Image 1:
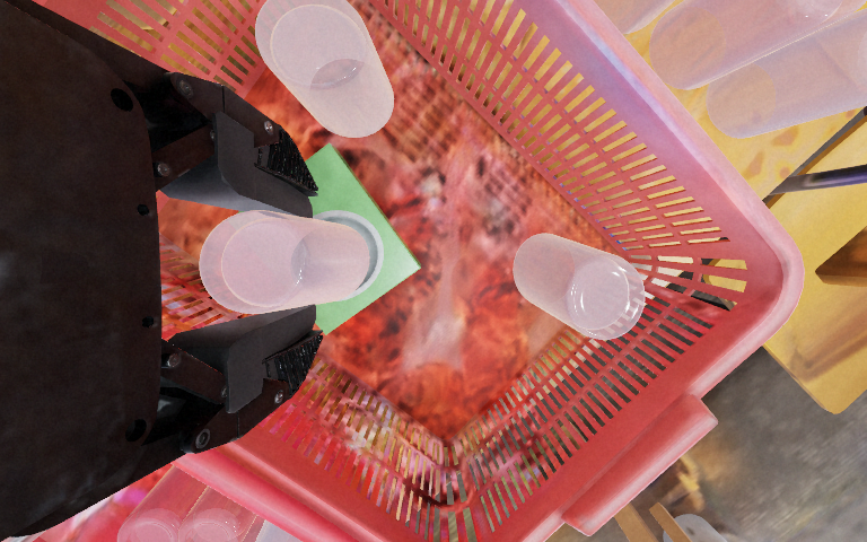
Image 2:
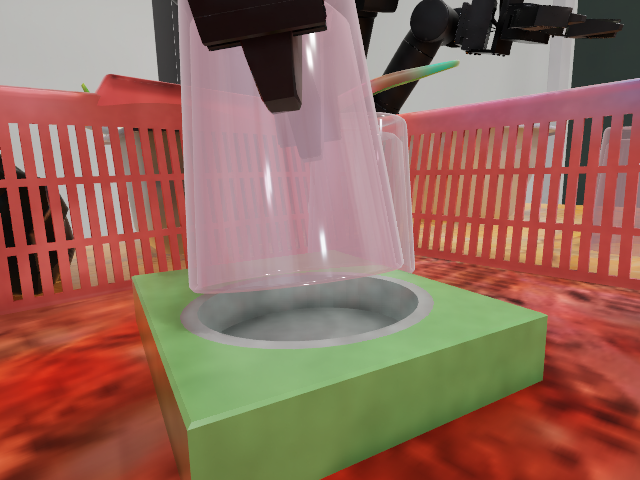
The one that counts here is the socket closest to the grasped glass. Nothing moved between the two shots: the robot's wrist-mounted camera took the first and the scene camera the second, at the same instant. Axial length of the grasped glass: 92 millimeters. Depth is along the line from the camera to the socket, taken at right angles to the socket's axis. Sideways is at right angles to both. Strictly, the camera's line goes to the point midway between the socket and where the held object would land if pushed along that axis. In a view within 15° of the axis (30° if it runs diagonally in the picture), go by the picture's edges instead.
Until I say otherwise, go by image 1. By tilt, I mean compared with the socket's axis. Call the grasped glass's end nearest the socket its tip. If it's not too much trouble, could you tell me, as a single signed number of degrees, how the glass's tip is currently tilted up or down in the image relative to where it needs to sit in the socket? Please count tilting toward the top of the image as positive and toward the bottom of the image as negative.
-11.8°
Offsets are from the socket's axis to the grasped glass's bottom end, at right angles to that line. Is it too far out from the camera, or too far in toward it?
Too far out from the camera, 4 mm.
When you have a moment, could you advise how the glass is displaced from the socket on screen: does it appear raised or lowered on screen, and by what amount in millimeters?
Lowered, 1 mm
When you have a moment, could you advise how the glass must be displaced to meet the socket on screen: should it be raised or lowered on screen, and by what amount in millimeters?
Raised, 1 mm
